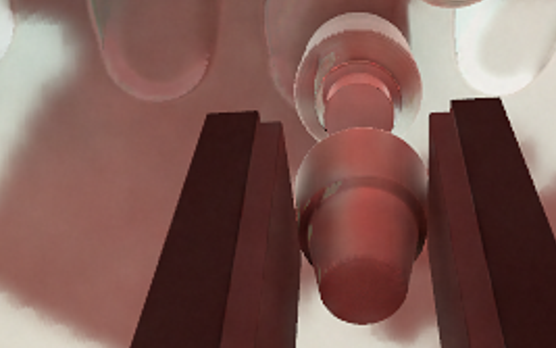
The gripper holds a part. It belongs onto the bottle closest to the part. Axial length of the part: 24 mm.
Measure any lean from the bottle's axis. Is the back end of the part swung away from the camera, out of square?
Yes
